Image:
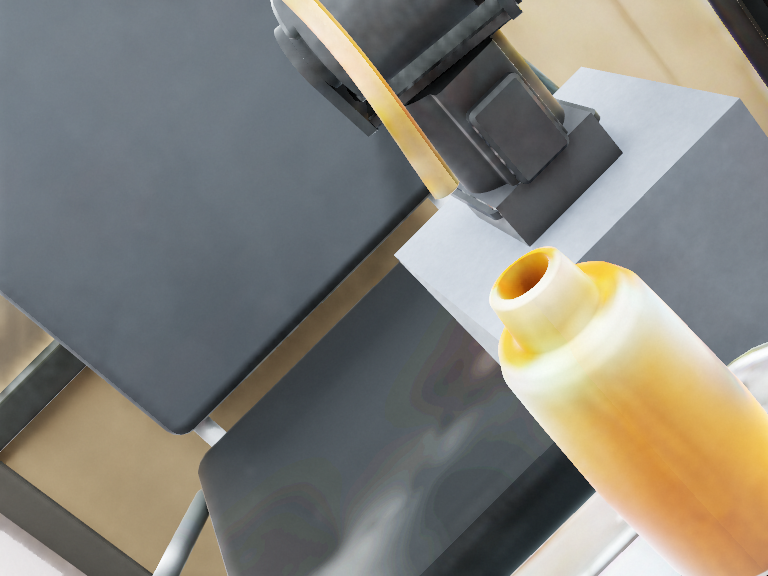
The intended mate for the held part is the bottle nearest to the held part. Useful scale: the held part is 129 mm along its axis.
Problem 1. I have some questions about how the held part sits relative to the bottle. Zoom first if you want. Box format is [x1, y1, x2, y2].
[320, 70, 580, 330]
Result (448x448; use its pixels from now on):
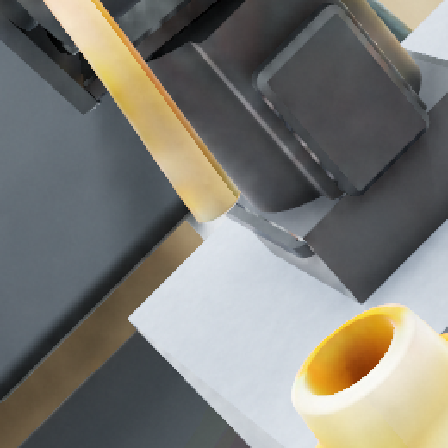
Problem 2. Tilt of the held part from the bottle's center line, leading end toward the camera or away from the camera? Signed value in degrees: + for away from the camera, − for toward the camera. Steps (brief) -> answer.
If it were straight, the held part would be seen about 67° from end-on
It's seen about 76° from end-on
Its back end leans 76 - 67 = 9° away from the camera, so its leading end points toward the camera
=> -9
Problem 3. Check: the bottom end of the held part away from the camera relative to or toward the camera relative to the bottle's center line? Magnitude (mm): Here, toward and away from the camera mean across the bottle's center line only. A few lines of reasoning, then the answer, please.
Leading end at (223, 211), bottle at (349, 355)
Gap along the axis ≈ 27.2 mm
Pushed straight in, it lands at (345, 346)
Its miss has a component of 8.9 px away from the camera
Scale that way ≈ 3.48 px/mm
Offset = 8.9 / 3.48 = 2.6 mm
=> Away, 2.6 mm
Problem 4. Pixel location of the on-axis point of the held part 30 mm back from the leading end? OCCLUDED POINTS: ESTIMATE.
(73, 38)
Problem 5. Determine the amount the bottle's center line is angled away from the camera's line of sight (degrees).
61 degrees
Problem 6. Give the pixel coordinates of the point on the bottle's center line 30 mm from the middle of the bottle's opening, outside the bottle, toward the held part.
(212, 204)
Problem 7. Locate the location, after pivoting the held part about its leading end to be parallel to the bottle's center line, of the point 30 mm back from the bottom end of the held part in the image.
(74, 46)
